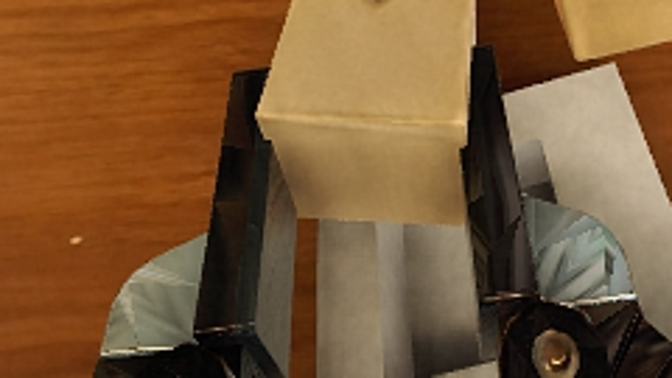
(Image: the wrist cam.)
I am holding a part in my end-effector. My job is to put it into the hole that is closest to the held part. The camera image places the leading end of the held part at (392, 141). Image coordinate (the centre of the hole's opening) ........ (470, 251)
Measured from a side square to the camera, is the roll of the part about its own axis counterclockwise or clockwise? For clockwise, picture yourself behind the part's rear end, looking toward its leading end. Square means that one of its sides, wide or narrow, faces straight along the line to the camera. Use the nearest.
clockwise
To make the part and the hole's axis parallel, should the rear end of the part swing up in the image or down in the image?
down
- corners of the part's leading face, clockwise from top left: (327, 69), (477, 74), (471, 228), (292, 219)
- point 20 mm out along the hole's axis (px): (437, 201)
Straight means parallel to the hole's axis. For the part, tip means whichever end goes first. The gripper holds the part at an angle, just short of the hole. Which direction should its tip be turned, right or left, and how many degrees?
Right, 14 degrees
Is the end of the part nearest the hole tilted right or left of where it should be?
left
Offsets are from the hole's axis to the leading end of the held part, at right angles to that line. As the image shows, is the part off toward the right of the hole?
No
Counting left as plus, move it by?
-8 mm
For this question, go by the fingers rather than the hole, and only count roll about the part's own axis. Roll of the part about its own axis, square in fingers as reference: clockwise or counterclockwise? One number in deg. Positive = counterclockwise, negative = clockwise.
-10
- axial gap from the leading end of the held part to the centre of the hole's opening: 21 mm
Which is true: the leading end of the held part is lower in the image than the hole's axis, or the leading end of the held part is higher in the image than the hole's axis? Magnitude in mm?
higher, 11 mm
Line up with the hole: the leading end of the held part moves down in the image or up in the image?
down
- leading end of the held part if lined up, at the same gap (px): (436, 199)
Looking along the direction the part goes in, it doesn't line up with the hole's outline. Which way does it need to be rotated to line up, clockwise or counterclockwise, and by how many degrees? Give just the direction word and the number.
counterclockwise 12
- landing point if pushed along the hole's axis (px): (427, 194)
